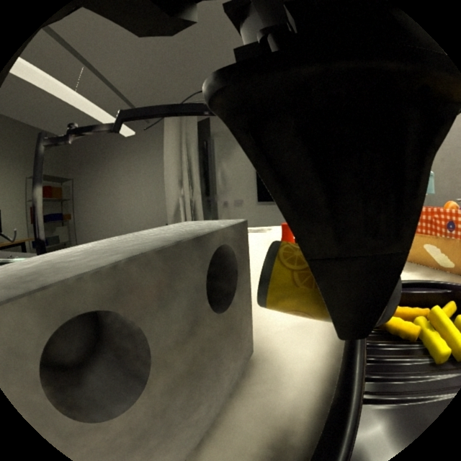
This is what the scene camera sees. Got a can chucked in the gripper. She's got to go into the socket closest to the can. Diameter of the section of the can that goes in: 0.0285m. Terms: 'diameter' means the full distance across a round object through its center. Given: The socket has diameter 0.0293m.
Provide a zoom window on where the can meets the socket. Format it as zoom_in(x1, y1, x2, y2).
zoom_in(170, 190, 360, 380)
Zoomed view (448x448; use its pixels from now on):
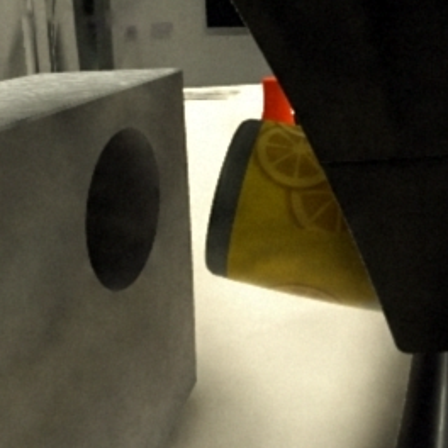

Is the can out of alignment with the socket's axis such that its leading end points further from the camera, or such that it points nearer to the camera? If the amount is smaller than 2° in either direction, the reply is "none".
Nearer

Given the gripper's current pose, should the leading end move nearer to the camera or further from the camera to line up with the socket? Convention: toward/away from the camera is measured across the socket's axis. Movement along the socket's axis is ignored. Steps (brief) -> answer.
Leading end at (229, 195), socket at (128, 210)
Gap along the axis ≈ 16.7 mm
Pushed straight in, it lands at (142, 189)
Its miss has a component of 11.8 px further from the camera
Scale that way ≈ 2.31 px/mm
Offset = 11.8 / 2.31 = 5.1 mm
Final answer: Nearer

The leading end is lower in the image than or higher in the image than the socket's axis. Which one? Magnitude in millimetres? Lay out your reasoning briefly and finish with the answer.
Leading end at (229, 195), socket at (128, 210)
Gap along the axis ≈ 16.7 mm
Pushed straight in, it lands at (142, 189)
Its miss has a component of 21.3 px toward the top of the picture
Scale that way ≈ 5.46 px/mm
Offset = 21.3 / 5.46 = 3.9 mm
Final answer: 3.9 mm higher

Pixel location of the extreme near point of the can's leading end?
(212, 193)

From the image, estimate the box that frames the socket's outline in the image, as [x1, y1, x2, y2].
[85, 127, 159, 291]

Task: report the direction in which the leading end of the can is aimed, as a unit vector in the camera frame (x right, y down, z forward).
[-0.90, -0.16, 0.40]
